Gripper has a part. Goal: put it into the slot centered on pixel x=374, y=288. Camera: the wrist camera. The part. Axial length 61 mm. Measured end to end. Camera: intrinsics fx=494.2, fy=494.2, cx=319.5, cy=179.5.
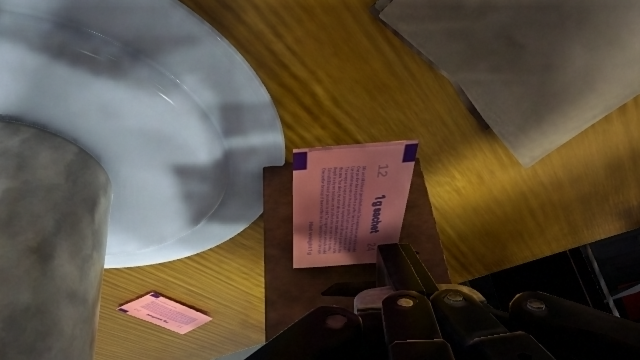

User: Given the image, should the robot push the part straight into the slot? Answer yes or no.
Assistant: No. Move the part 12.2 mm right. Then slide it straight in.

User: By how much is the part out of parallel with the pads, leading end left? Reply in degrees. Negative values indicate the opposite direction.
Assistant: 0.5

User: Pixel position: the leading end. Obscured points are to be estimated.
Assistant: [344, 264]

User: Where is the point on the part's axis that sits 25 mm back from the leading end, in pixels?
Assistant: [348, 224]

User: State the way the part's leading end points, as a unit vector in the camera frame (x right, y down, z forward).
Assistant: [-0.02, 0.63, 0.77]

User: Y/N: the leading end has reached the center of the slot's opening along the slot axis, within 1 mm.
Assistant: No

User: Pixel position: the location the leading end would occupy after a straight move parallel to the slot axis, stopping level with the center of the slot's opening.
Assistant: [342, 277]

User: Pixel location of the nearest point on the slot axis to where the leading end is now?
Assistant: [378, 276]

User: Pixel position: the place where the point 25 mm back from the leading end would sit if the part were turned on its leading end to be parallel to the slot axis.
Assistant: [350, 226]
